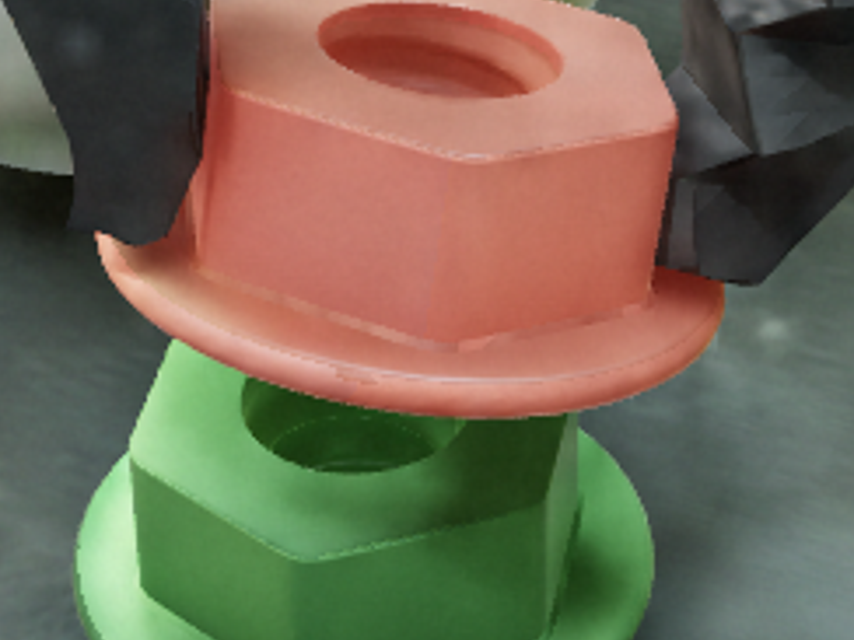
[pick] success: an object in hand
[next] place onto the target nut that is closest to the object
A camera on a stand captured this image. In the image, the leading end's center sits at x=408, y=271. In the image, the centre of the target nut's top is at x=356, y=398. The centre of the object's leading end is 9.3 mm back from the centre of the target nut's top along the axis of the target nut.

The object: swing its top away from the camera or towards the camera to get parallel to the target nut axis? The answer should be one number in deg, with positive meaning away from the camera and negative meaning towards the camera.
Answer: -11
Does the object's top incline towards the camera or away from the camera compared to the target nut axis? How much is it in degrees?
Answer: 11° away
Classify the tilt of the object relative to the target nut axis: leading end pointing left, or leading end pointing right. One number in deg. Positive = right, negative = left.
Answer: -9
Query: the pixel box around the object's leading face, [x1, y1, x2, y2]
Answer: [96, 141, 720, 427]
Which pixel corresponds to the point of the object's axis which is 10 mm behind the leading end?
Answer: x=432, y=103
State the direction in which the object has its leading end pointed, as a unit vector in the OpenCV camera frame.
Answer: [-0.11, 0.88, 0.46]
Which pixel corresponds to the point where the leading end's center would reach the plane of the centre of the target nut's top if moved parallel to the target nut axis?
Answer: x=411, y=403
